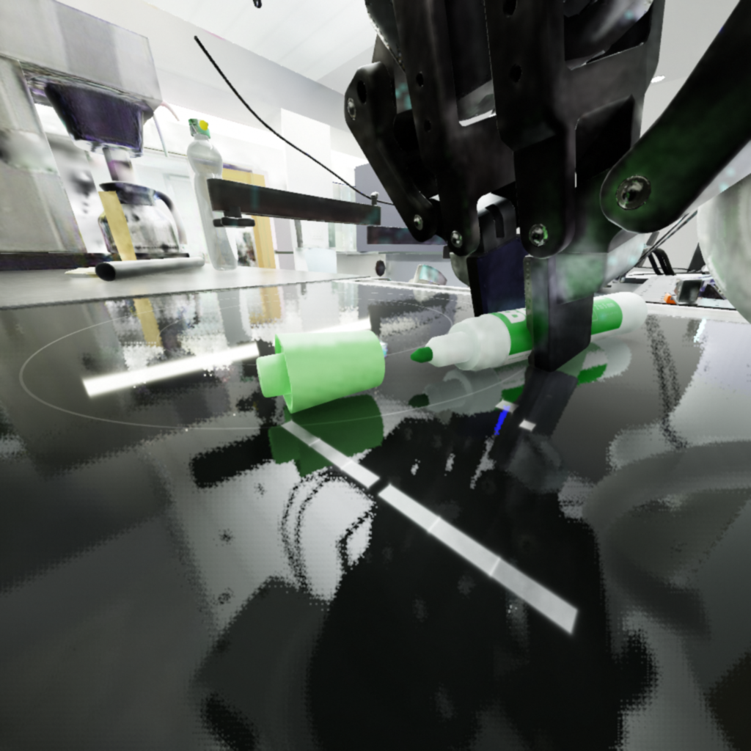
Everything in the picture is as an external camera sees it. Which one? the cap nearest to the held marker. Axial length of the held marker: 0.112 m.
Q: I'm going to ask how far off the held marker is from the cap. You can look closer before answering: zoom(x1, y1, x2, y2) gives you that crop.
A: zoom(310, 260, 510, 460)
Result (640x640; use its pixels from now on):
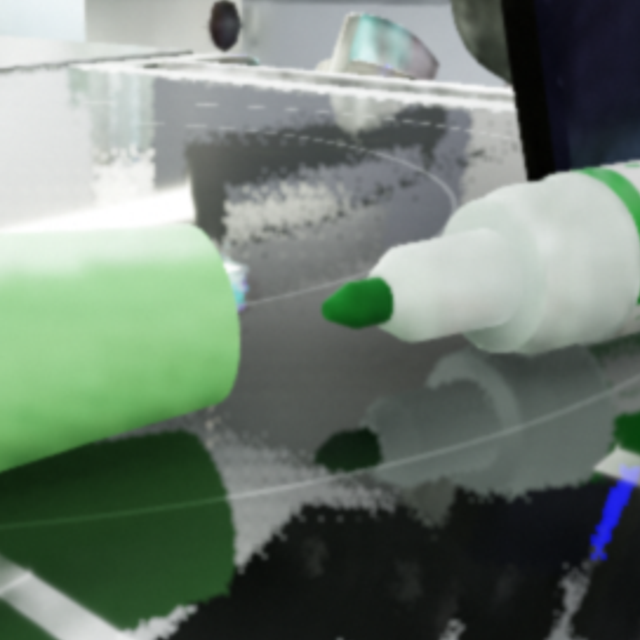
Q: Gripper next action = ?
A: It's lined up and straight, so guide it straight in.
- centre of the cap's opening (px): (196, 315)
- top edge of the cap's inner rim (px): (181, 233)
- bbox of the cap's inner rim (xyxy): [162, 232, 235, 396]
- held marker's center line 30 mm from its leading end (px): (568, 260)
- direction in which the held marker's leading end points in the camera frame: [-0.89, 0.20, -0.41]
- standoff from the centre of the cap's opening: 0.0131 m
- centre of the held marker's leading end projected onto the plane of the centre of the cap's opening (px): (195, 335)
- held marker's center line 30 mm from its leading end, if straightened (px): (568, 266)
